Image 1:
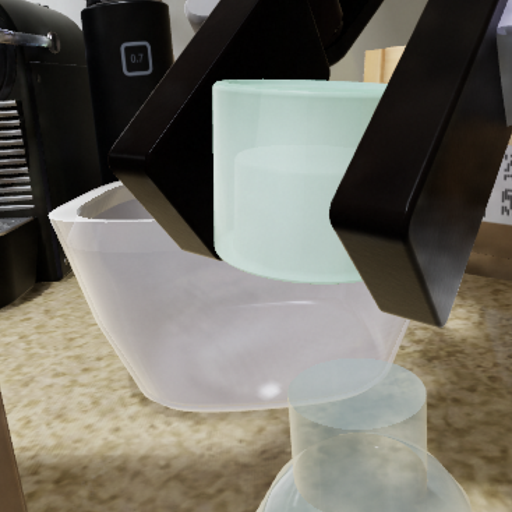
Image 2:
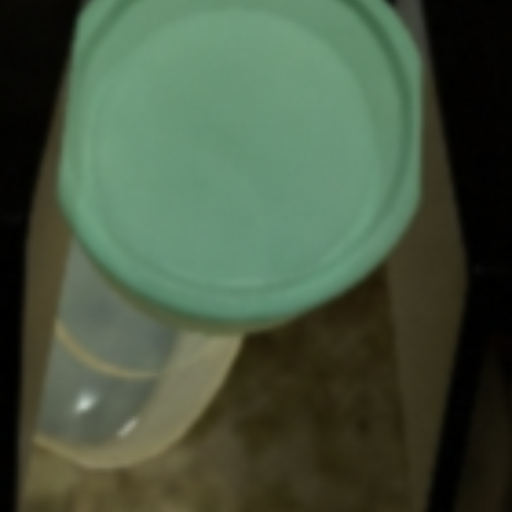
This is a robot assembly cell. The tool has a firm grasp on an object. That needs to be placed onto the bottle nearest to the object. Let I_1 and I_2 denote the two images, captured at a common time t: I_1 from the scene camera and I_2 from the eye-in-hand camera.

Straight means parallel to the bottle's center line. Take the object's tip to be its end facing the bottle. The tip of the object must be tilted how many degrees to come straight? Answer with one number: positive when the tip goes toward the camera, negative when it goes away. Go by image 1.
+2°

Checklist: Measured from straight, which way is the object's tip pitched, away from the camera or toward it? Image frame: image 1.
The tip is pitched 2° away from the camera.

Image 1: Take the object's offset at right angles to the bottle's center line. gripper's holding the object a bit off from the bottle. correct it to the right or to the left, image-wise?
to the right

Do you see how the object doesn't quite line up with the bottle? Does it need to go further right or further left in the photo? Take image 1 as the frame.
It needs to go further right.

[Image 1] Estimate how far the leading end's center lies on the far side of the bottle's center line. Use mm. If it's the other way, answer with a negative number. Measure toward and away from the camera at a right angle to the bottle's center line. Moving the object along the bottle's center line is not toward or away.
-2.7

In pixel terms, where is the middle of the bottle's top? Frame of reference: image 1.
(355, 389)

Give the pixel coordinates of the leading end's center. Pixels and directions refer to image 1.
(311, 249)

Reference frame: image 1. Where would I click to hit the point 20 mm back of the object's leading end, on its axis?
(318, 88)

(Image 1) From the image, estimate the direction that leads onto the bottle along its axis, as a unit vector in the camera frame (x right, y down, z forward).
[0.07, 0.97, 0.22]

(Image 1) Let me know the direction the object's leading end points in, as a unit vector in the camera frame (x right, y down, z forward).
[-0.03, 0.96, 0.27]

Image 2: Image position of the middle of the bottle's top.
(152, 262)

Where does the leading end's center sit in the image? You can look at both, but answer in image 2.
(226, 171)

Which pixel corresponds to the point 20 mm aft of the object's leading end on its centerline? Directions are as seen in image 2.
(242, 118)

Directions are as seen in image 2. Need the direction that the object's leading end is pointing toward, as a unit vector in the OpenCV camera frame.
[-0.12, 0.34, 0.93]

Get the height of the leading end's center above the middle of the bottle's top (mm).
21.3 mm

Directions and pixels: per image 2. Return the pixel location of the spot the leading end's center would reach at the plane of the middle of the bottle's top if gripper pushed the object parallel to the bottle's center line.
(189, 211)

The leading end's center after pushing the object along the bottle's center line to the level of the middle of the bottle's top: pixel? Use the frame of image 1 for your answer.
(320, 401)

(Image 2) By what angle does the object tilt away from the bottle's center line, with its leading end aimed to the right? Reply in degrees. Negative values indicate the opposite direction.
6

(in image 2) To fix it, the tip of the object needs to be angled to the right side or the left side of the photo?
It needs to be angled to the left side.

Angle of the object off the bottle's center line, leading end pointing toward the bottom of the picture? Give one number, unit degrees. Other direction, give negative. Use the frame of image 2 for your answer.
-1

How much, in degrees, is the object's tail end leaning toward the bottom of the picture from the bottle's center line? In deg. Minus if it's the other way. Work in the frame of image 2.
1

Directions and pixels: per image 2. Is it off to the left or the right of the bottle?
right

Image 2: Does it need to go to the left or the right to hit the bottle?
left
